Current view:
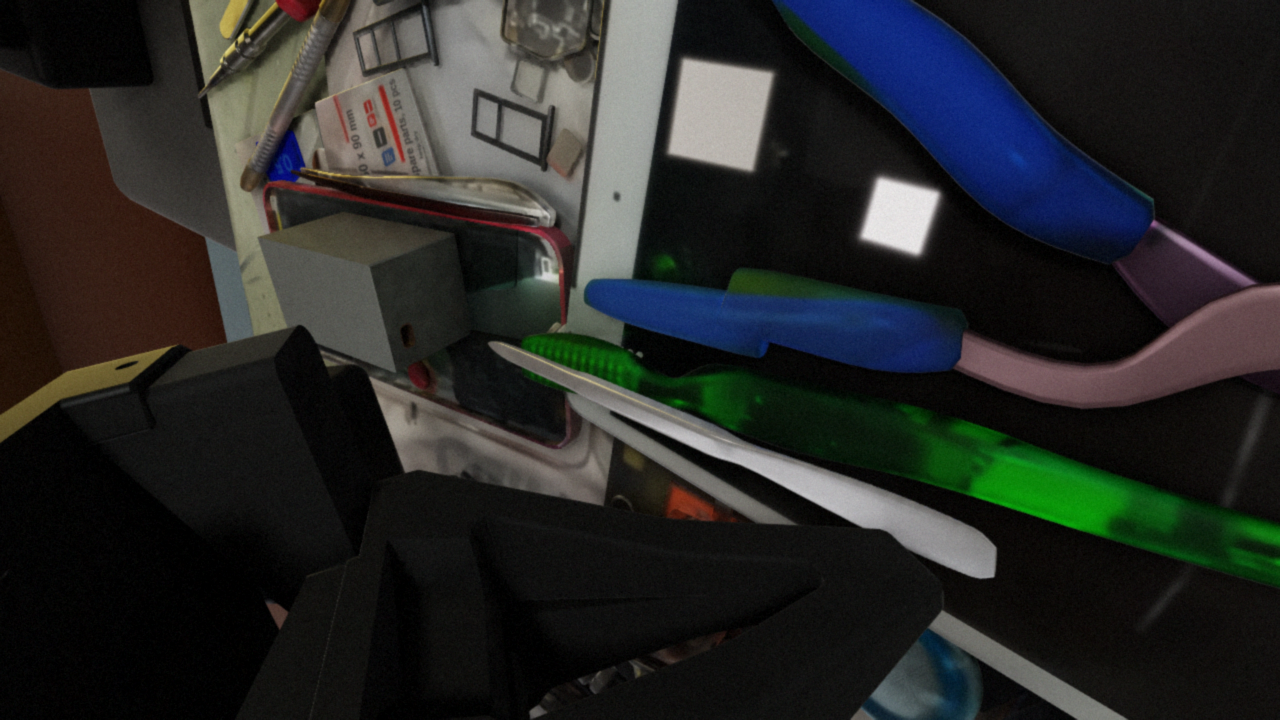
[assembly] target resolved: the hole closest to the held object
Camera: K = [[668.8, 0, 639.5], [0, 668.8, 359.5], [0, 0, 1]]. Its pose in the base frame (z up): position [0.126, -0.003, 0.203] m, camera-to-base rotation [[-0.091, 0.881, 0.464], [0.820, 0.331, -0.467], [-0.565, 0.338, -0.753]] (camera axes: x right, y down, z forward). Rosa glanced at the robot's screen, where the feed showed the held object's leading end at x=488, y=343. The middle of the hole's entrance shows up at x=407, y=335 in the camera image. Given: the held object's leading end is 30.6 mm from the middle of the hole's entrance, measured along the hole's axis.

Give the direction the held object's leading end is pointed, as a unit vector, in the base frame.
[0.22, -0.93, -0.29]

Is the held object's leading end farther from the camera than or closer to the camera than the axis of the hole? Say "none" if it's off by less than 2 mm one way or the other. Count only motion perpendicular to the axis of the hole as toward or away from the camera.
Farther

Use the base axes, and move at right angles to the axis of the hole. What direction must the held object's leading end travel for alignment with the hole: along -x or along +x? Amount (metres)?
+x, 0.0023 m

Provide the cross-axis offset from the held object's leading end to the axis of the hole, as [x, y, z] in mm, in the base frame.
[2.3, 0.3, 6.2]

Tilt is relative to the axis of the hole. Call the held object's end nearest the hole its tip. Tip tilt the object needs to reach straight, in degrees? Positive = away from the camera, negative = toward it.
-18°

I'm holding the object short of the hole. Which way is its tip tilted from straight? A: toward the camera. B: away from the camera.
B
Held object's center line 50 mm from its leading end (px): x=580, y=383
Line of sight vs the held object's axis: 29°
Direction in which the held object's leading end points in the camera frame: [-0.62, -0.21, 0.75]
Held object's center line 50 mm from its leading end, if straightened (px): x=622, y=384
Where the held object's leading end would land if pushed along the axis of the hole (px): x=422, y=323
